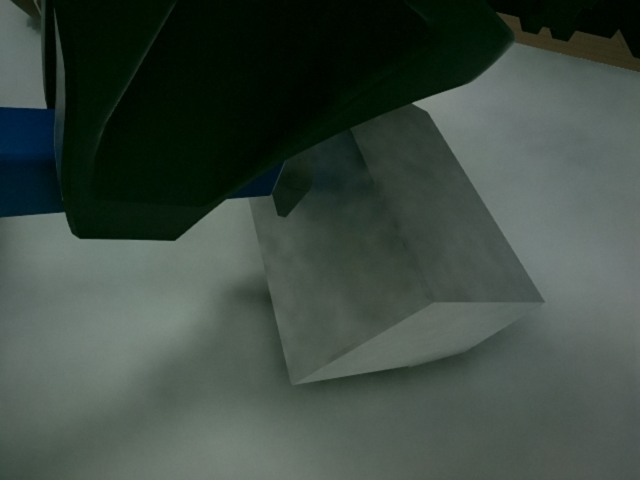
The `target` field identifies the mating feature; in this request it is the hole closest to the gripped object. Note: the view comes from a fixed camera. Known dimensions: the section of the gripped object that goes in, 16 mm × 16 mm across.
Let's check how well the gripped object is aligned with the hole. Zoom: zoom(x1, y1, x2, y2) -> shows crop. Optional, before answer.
zoom(170, 20, 380, 230)
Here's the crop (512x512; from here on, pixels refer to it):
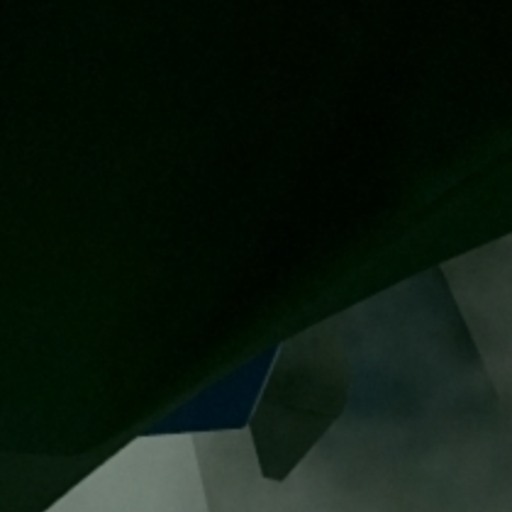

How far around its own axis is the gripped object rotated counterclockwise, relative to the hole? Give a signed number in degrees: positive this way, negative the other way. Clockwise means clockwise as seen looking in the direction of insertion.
2

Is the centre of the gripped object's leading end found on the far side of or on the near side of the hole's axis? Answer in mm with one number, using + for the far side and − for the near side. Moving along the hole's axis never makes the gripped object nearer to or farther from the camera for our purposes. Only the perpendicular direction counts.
4.5

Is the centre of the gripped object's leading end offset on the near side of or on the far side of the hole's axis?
far side

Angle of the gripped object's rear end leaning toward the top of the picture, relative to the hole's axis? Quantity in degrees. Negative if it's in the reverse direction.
-15

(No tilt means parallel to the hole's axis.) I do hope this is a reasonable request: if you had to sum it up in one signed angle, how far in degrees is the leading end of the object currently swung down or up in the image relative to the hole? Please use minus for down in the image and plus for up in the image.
+15°

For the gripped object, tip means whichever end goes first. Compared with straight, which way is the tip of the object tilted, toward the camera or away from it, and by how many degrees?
Toward the camera, 2°

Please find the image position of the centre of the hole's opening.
(291, 383)

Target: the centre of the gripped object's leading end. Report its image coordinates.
(252, 335)

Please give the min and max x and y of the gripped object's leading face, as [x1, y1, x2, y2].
[214, 237, 297, 428]

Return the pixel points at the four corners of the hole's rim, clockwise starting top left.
(314, 266), (359, 392), (268, 497), (235, 375)

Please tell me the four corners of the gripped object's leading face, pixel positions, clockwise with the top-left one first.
(247, 237), (297, 333), (256, 428), (214, 336)

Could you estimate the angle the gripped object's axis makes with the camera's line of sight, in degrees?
64°

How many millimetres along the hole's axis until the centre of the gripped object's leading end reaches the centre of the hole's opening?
3.3 mm

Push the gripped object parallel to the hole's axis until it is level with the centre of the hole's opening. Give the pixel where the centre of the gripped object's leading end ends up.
(278, 342)
